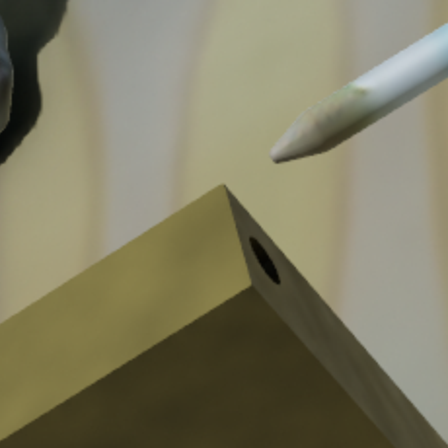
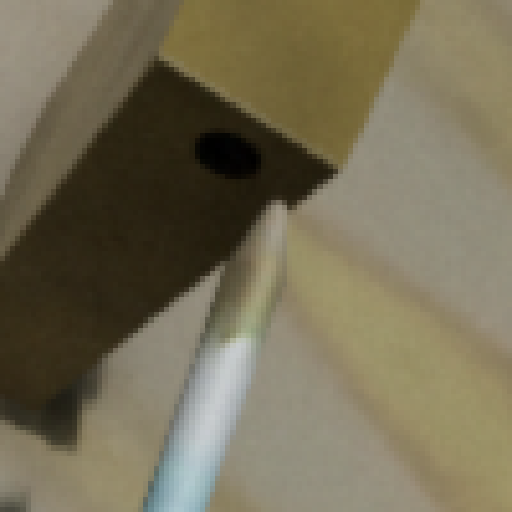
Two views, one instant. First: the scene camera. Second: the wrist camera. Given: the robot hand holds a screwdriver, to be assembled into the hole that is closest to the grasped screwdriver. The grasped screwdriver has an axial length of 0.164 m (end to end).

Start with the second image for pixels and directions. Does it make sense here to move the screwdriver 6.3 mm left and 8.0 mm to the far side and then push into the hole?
Not yet. Tilt the screwdriver's back end 7° left and 9° to the near side, pivoting on its leading end. Then make that move, and slide it straight in.
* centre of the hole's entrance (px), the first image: x=264, y=260
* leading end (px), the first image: x=271, y=159
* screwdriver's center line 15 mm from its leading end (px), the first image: x=378, y=90
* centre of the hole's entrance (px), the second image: x=226, y=155
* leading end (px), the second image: x=278, y=203
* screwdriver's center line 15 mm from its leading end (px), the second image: x=225, y=368
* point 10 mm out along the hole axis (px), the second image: x=185, y=246
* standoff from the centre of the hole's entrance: 7.8 mm
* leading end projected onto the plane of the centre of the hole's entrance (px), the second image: x=313, y=127
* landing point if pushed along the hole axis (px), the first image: x=217, y=193
